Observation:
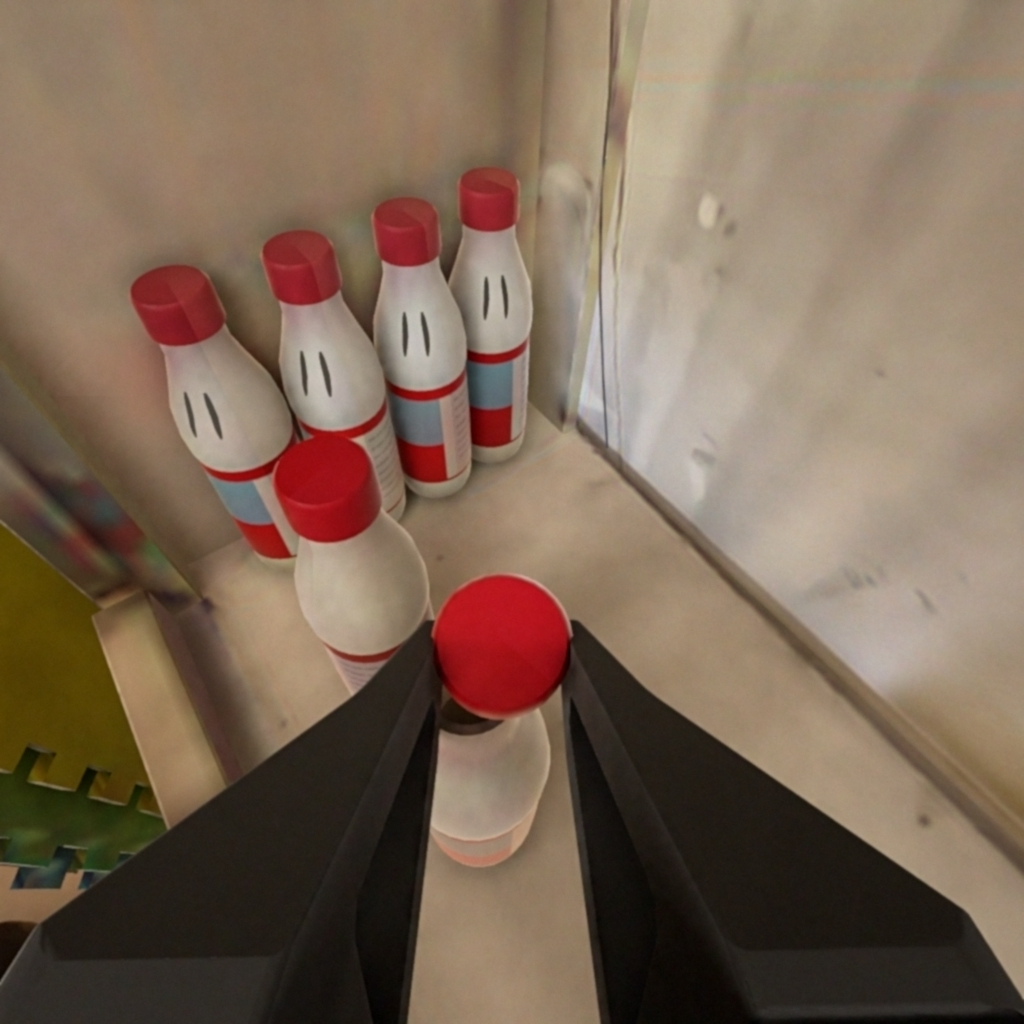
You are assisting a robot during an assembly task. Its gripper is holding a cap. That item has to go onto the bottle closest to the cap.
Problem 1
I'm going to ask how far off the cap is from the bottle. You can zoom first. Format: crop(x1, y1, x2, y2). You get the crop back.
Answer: crop(340, 510, 620, 790)
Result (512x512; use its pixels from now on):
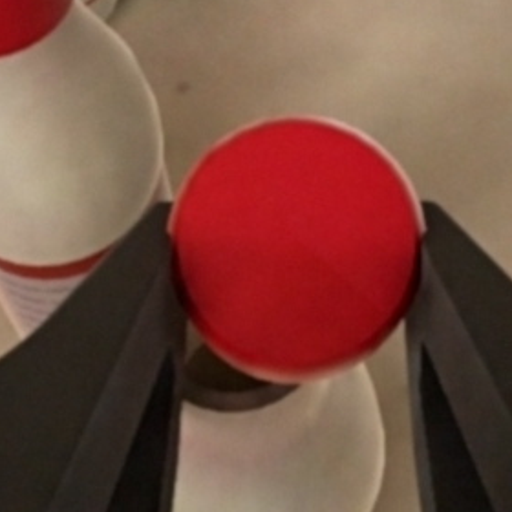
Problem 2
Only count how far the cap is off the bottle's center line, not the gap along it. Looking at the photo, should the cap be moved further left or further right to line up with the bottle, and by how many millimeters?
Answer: Further left, 6.6 mm
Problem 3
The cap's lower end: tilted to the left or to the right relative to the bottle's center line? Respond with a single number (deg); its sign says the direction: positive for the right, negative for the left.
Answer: 1
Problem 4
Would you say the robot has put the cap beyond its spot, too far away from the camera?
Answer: Yes
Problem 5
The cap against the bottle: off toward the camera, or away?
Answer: away
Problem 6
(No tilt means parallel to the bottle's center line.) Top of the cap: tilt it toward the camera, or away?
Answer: Away
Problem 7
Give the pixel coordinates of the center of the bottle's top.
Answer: [235, 311]
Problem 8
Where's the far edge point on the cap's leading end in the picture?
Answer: [290, 141]
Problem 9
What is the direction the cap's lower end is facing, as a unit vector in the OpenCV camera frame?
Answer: [-0.02, 0.35, 0.94]
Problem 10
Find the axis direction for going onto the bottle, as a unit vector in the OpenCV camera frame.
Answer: [-0.03, 0.59, 0.81]
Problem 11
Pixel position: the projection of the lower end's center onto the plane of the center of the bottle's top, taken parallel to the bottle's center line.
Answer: [295, 276]
